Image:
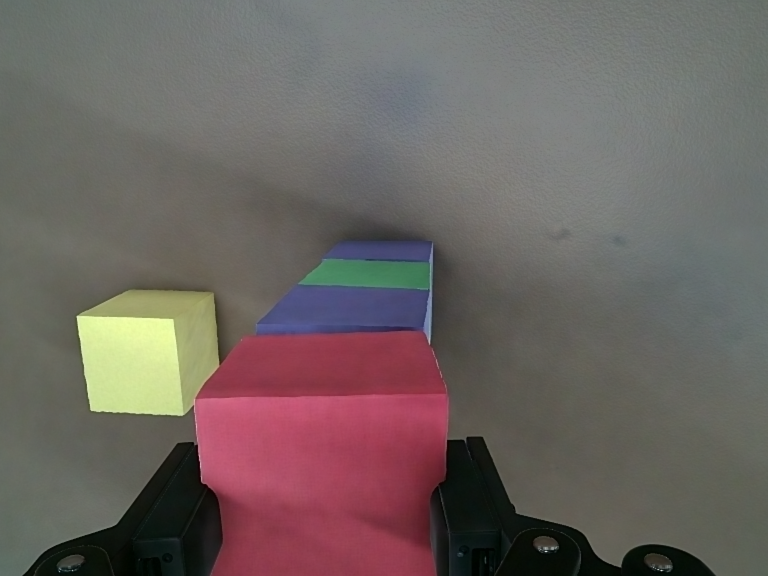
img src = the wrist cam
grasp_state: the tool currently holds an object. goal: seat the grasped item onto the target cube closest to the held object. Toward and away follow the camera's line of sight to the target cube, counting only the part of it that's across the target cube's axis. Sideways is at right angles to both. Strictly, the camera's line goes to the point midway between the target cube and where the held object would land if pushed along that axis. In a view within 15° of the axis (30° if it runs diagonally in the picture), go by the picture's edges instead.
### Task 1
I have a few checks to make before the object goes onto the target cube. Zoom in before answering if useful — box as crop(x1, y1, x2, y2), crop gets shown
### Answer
crop(120, 206, 490, 576)
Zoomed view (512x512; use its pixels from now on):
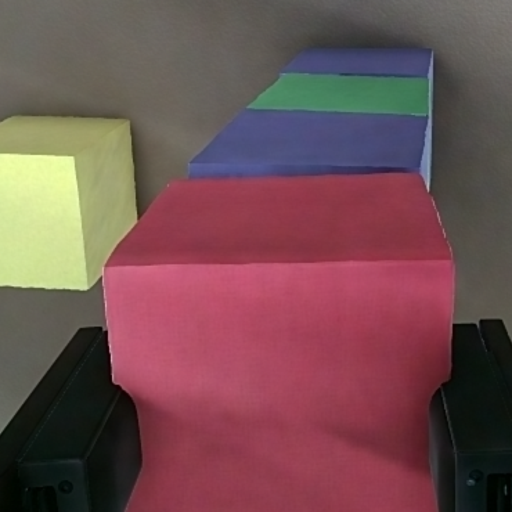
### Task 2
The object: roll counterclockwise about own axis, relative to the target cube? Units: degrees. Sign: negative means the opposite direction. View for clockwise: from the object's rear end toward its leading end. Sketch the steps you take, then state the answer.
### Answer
Across its leading end, its midline runs from x=175, y=296 to x=422, y=288
Matched to the target cube, that would run from x=175, y=293 to x=422, y=290
So it's rolled about 1° counterclockwise
Answer: 1
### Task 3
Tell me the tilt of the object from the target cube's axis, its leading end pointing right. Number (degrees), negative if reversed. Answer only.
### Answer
-6
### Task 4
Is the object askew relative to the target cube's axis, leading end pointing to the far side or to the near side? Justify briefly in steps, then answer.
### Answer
Leading end at x=299, y=292
50 mm back along its center line: x=287, y=400
If it were straight, that would be at x=251, y=416
The difference has a component of 26.1 px to the near side
At about 4.65 px/mm, that's 26.1 / 4.65 = 5.6 mm
Its rear end leans asin(5.6 / 50) = 6° that way, so its leading end points to the far side
Answer: Far side
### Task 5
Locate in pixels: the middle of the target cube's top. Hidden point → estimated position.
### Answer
x=304, y=276
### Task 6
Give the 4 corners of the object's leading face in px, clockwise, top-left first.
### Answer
x=168, y=177, x=421, y=170, x=422, y=398, x=183, y=407
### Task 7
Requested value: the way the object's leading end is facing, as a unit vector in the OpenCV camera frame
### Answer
[-0.04, -0.18, 0.98]
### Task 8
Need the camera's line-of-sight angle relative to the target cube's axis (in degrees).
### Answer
28
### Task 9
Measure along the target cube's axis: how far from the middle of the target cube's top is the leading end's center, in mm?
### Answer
8.1 mm
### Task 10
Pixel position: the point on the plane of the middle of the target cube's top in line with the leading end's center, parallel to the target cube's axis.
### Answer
x=305, y=277
